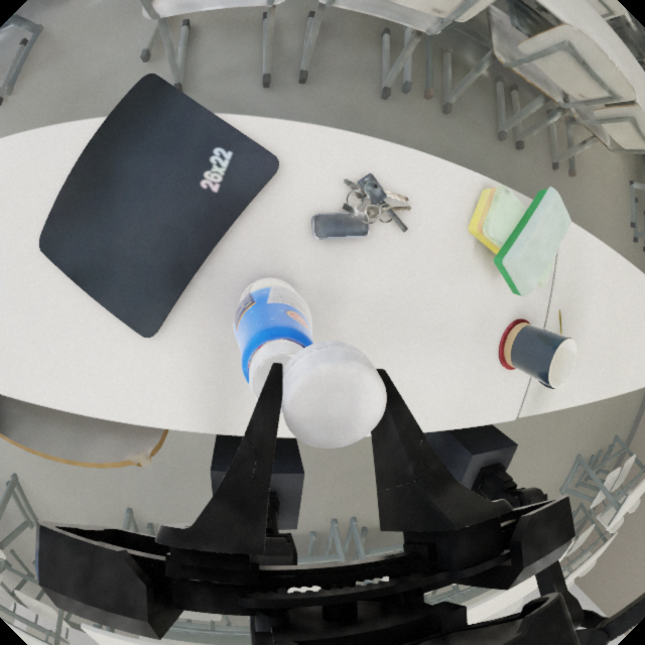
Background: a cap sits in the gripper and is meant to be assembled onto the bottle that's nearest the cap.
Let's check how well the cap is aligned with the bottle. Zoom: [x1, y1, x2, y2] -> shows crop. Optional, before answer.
[210, 250, 410, 450]
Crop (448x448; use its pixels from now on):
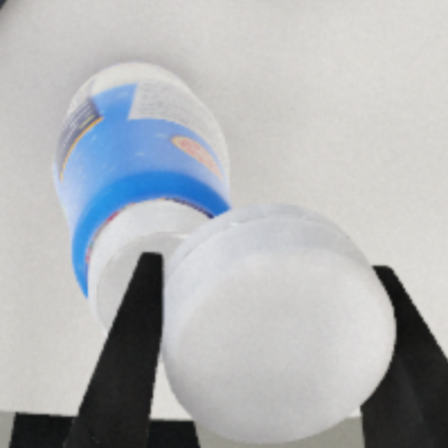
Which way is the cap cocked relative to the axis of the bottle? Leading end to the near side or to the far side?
Near side
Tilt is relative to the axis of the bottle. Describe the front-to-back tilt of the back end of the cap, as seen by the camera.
Leaning away from the camera
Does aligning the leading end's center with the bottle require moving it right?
No
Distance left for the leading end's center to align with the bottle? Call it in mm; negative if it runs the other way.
18.3
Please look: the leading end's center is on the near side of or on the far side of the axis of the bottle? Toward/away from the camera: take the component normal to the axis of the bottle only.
Near side
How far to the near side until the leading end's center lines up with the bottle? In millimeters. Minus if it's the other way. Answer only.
-2.4
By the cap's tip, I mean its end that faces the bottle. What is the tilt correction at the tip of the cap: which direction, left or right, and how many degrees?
Left, 3°
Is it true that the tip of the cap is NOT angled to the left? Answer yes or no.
yes
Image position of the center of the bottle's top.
[166, 298]
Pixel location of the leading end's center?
[262, 300]
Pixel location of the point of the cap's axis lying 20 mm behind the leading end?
[285, 358]
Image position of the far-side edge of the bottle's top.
[190, 359]
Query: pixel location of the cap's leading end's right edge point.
[362, 265]
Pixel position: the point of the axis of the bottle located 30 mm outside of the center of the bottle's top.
[181, 368]
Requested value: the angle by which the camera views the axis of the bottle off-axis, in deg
25°
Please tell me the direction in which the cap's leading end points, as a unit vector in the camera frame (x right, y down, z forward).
[-0.18, -0.30, 0.94]
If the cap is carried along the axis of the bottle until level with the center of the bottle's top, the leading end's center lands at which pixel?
[242, 262]
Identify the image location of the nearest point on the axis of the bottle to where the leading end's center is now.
[175, 342]
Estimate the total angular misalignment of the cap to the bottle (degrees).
4°
